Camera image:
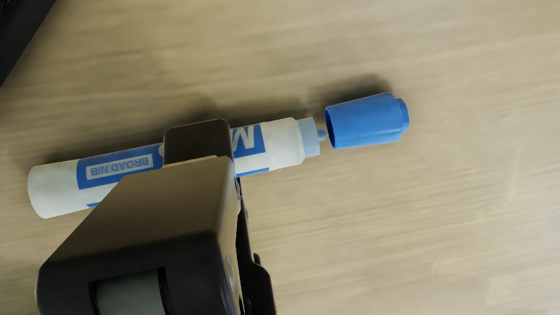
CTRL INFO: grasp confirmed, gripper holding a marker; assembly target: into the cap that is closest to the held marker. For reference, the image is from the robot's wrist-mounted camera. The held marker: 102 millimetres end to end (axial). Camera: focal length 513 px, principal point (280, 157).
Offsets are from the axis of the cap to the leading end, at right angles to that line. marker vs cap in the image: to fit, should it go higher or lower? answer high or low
high

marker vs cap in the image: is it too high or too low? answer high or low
low
